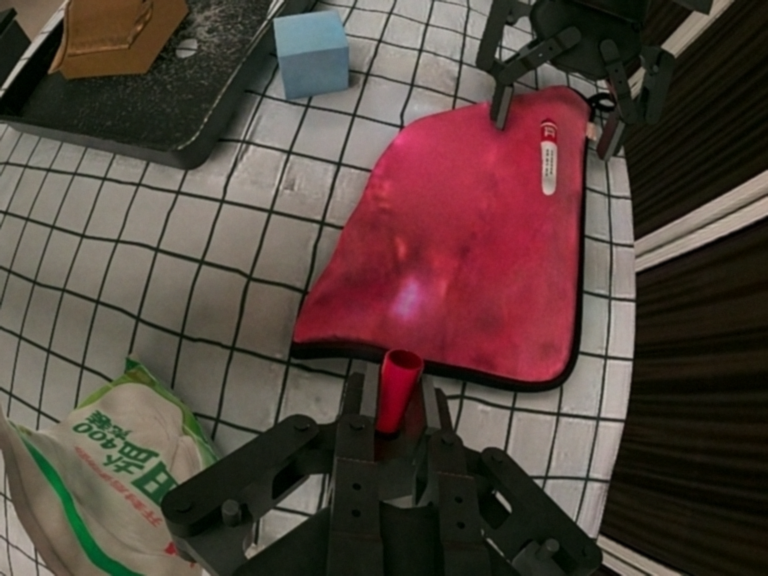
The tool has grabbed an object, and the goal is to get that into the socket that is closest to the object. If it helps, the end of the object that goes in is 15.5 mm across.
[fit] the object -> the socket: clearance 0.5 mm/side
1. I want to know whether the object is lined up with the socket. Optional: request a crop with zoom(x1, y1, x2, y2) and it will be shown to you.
zoom(330, 320, 480, 470)
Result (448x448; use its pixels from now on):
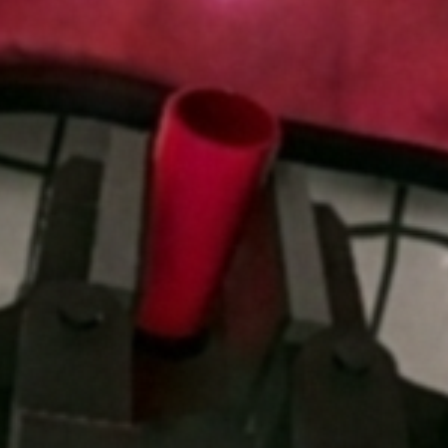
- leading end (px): (163, 309)
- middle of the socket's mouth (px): (159, 326)
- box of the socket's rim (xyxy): [108, 295, 210, 359]
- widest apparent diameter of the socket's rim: 106 px
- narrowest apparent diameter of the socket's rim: 59 px
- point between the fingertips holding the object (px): (191, 223)
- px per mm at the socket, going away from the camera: 3.6
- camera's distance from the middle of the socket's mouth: 18.0 cm
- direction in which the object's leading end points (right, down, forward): [-0.23, 0.90, 0.36]
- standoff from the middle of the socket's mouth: 3 mm
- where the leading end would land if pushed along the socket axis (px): (158, 325)

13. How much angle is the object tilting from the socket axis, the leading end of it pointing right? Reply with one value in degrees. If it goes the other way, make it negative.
1

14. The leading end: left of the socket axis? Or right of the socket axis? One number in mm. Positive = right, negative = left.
0

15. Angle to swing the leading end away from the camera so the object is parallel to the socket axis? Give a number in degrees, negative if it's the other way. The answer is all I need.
-7

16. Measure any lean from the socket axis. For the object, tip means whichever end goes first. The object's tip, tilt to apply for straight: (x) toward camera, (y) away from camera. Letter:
x
